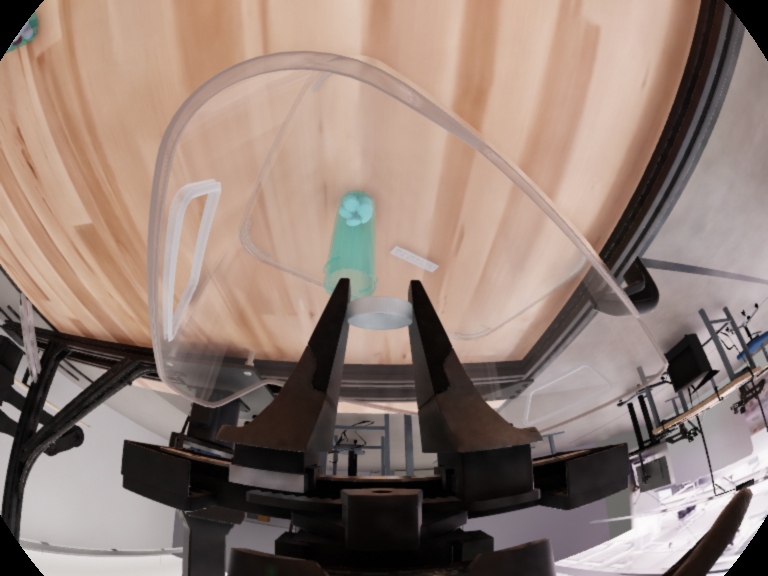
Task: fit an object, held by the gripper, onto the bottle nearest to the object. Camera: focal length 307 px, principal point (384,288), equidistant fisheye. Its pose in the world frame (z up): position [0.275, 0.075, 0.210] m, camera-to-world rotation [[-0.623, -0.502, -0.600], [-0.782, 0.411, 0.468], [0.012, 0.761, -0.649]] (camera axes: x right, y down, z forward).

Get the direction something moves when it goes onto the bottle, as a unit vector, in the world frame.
[0.00, 0.00, -1.00]
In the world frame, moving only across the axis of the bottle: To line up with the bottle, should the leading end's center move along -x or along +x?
+x
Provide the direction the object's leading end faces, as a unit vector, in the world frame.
[0.24, -0.22, -0.95]
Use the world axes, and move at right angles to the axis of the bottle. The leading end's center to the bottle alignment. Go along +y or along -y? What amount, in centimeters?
1.0 cm +y
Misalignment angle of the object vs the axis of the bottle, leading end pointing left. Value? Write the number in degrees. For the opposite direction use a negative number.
0.3
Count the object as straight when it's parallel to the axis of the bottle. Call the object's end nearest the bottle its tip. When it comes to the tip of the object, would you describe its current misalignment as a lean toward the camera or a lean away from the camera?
Toward
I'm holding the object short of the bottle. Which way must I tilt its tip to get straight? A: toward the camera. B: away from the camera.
B
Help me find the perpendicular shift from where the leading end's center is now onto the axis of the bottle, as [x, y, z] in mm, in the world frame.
[8.0, 10.1, 0.0]
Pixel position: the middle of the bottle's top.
(349,286)
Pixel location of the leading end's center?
(379,306)
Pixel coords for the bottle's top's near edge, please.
(349,267)
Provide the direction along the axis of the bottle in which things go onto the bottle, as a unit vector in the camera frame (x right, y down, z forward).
[-0.01, -0.76, 0.65]
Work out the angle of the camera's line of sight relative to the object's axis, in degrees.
72.0
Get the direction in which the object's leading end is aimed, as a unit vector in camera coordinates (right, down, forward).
[0.01, -0.93, 0.37]
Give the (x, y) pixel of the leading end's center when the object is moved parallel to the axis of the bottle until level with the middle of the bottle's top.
(379,285)
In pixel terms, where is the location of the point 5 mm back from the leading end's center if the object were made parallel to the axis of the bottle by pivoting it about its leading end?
(379,316)
